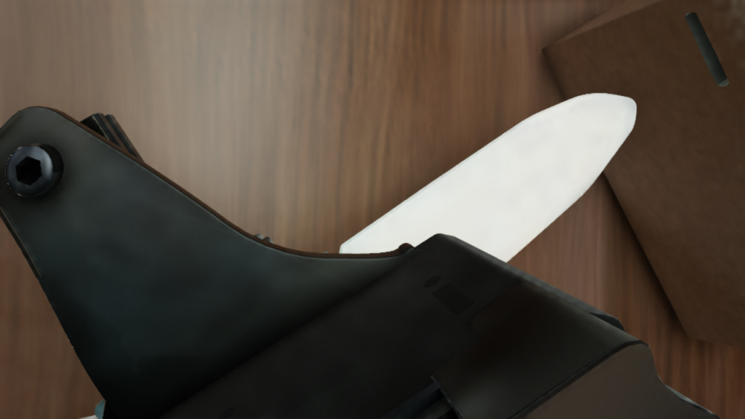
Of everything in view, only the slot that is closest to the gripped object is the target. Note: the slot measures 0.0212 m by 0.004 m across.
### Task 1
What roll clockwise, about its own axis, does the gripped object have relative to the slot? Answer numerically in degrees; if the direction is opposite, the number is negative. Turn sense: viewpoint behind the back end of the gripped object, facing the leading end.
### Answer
-3
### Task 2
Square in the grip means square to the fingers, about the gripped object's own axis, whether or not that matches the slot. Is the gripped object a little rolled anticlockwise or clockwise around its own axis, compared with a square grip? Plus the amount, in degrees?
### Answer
Anticlockwise, 4°
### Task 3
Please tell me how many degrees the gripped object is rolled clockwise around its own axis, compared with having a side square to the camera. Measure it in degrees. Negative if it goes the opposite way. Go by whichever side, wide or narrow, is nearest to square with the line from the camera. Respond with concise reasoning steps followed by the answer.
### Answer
Across its leading end, its midline runs from (629, 94) to (639, 112)
Square to the camera, that would run from (628, 94) to (641, 111)
So it's rolled about 13° clockwise
Answer: +13
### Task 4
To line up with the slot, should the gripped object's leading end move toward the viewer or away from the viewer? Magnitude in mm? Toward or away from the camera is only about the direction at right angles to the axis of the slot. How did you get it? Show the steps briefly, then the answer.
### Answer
Leading end at (634, 103), slot at (706, 49)
Gap along the axis ≈ 27.0 mm
Pushed straight in, it lands at (706, 52)
Its miss has a component of 1.9 px away from the viewer
Scale that way ≈ 3.22 px/mm
Offset = 1.9 / 3.22 = 0.6 mm
Answer: Toward, 0.6 mm
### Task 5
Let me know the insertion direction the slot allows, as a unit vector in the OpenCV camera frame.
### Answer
[0.80, -0.53, 0.28]
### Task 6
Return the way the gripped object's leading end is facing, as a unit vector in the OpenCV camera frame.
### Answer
[0.83, -0.53, 0.18]
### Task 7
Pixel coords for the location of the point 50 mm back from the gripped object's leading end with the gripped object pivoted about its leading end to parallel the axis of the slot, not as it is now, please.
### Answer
(481, 211)
